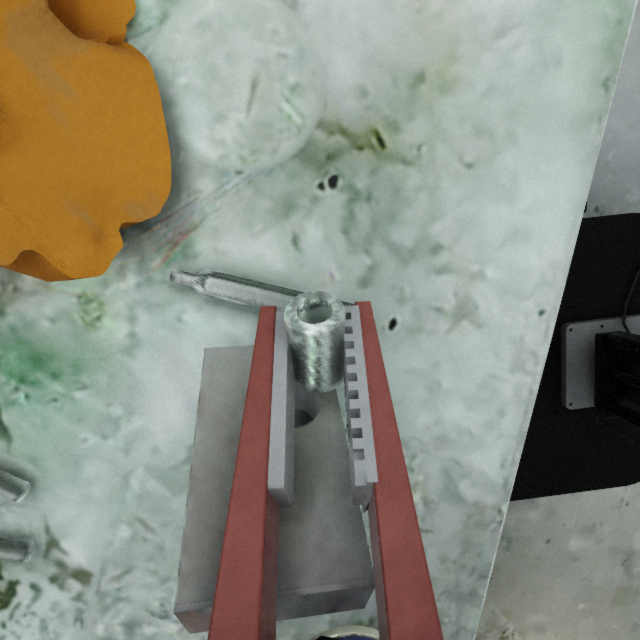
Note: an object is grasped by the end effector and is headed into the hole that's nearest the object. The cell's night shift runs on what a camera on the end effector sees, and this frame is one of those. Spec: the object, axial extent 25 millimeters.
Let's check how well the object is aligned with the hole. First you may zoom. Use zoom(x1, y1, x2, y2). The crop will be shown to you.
zoom(210, 250, 410, 450)
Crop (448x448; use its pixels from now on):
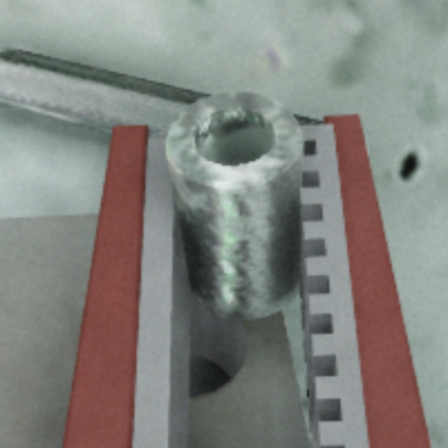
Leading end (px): (245, 277)
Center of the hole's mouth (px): (176, 343)
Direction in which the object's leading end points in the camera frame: [0.05, 0.66, 0.75]
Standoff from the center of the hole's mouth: 12.6 mm
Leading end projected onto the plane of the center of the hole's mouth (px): (240, 340)
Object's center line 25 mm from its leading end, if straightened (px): (258, 116)
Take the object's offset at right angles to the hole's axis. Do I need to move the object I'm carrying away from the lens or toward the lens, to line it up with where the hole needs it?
I need to move it toward the lens.
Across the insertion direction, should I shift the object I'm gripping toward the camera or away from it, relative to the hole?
I should shift it toward the camera.
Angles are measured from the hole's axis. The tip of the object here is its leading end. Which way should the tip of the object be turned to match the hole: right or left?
Left
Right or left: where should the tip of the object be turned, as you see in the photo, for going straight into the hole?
left
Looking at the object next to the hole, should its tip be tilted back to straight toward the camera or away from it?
Its tip should be tilted back toward the camera.
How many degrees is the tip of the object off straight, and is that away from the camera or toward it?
7°, away from the camera
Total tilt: 9°
